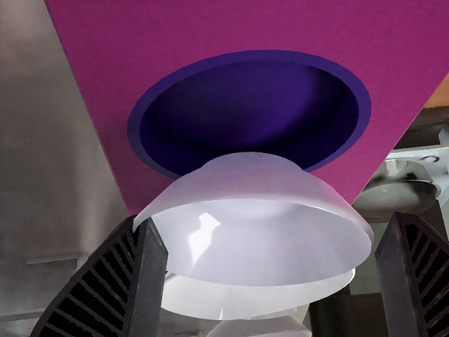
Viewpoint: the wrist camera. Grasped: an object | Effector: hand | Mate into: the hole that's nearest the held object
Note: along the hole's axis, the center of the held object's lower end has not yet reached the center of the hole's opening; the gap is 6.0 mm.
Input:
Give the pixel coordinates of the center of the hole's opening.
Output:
(248, 135)

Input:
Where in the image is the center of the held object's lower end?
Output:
(251, 182)

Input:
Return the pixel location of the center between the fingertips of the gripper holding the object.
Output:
(249, 211)

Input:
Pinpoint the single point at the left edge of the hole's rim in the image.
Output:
(143, 147)

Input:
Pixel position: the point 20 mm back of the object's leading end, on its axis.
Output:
(249, 239)

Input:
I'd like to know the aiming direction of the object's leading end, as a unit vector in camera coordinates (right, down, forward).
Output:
[0.05, -0.85, 0.52]

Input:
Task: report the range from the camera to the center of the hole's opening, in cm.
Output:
12.9 cm

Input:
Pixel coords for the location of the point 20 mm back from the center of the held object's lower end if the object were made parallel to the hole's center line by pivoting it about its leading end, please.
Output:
(257, 240)

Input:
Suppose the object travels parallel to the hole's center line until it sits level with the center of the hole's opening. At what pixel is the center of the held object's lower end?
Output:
(249, 165)

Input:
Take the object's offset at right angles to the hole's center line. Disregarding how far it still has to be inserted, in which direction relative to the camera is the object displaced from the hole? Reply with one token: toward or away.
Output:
away

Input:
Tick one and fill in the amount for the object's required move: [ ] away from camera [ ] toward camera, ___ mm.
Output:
Toward camera, 19.0 mm

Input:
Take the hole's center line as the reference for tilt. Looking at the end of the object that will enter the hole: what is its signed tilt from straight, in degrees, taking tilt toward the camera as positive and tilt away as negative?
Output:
-4°

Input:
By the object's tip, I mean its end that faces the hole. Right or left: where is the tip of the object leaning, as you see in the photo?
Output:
right

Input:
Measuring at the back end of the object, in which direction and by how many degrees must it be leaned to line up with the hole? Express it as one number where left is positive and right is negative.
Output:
-7°
